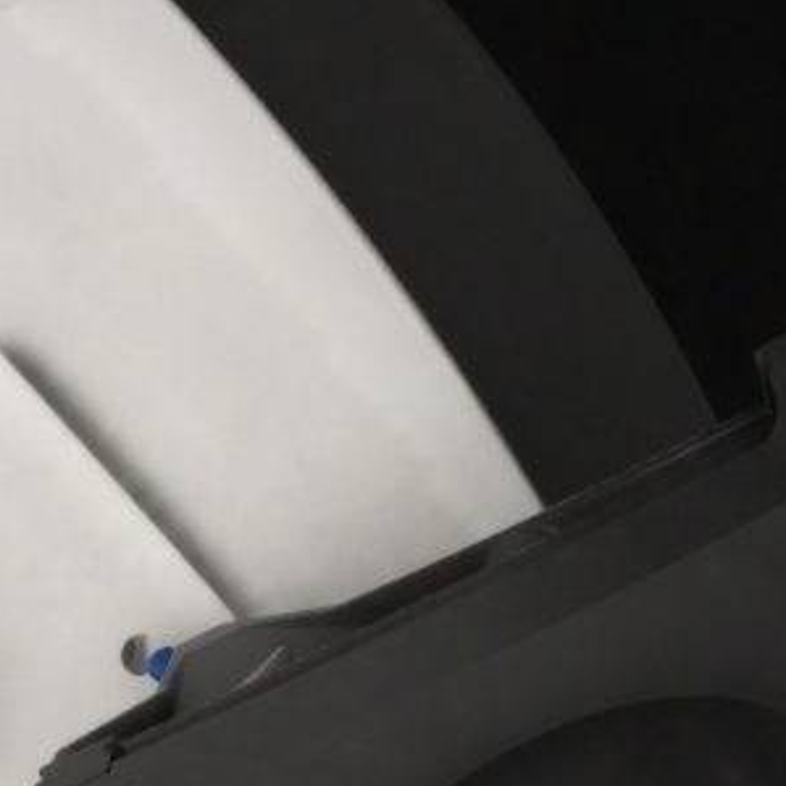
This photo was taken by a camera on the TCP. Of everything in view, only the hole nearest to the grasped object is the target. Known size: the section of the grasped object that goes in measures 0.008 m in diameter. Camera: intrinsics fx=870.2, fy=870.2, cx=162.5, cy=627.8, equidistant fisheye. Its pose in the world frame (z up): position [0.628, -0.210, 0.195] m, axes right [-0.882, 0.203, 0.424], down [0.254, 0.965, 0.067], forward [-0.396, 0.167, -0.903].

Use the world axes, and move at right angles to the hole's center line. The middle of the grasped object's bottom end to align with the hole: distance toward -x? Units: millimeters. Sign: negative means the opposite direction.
-3
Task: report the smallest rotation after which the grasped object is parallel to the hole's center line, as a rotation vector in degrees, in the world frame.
[6, 0, 0]
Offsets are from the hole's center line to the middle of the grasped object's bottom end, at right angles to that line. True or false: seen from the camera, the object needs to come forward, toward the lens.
True
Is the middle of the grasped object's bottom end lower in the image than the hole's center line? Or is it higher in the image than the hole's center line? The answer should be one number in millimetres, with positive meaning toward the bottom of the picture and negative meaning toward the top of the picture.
1
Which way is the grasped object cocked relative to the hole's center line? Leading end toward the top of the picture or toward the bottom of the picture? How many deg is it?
Unclear from this view: somewhere between 18 degrees up and 24 degrees down. A closer look or another angle would help.
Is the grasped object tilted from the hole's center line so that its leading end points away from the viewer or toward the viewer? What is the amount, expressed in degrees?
Hard to tell from this view: probably between 34 degrees toward and 7 degrees away. I'd look again from closer, or from another side.
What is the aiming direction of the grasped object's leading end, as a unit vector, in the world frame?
[-0.01, -0.10, -1.00]
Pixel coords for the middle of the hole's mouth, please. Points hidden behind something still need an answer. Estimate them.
[141, 655]
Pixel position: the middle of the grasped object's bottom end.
[164, 664]
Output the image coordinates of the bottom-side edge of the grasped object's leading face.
[159, 682]
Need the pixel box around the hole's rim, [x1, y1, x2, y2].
[122, 634, 159, 675]
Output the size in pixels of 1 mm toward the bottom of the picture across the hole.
4.5
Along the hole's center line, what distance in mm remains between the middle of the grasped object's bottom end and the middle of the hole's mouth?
4 mm
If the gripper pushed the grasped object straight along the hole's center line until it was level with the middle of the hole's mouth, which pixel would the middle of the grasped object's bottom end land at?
[155, 662]
